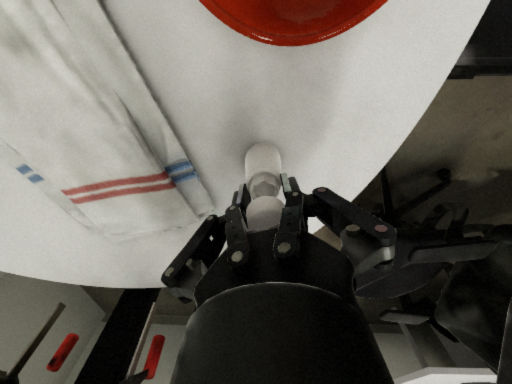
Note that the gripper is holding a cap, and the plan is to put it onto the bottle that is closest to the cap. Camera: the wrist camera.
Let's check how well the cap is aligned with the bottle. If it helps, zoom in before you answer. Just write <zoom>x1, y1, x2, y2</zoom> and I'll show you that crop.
<zoom>220, 160, 320, 260</zoom>
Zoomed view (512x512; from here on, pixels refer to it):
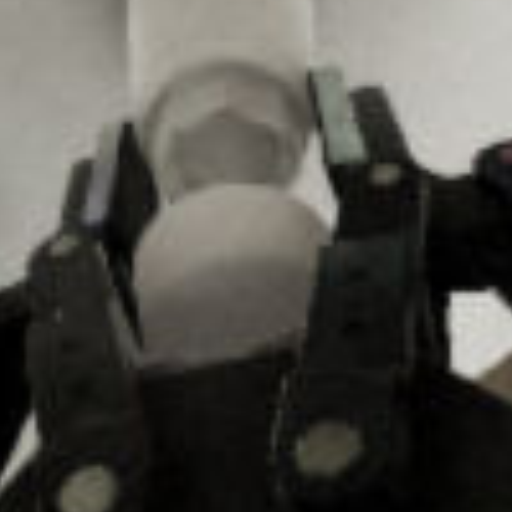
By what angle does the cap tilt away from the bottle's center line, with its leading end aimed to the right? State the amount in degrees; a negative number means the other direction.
0.1
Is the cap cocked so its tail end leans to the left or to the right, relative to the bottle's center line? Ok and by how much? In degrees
Left, 0.1 degrees
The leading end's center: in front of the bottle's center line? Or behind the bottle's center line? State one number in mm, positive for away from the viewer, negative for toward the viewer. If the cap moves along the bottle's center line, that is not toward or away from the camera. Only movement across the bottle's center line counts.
-2.0
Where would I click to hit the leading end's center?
(236, 272)
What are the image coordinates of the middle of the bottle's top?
(228, 170)
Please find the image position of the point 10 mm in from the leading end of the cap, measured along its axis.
(239, 315)
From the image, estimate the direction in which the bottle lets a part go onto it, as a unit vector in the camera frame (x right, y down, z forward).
[-0.01, -0.60, 0.80]
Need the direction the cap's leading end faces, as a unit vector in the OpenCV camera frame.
[0.00, -0.55, 0.83]
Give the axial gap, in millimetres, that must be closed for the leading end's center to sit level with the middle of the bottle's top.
29.3 mm
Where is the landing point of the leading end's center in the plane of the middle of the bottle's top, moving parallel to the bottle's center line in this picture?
(227, 161)
